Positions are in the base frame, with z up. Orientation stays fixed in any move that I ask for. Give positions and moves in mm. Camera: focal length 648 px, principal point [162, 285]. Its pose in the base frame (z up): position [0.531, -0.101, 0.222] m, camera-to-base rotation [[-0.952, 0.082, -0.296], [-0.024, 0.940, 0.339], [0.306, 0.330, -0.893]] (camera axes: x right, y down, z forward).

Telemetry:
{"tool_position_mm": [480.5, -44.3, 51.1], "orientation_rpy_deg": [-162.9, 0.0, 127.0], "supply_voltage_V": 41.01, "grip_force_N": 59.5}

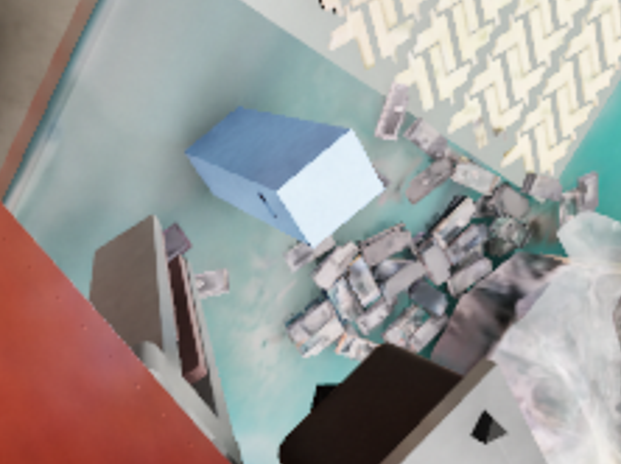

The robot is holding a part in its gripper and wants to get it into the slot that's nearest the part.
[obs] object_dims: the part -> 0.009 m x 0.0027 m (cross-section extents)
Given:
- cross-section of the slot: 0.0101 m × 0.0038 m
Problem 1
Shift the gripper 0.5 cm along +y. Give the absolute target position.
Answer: [480.5, -39.3, 51.1]
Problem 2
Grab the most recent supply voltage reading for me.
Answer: 41.01 V
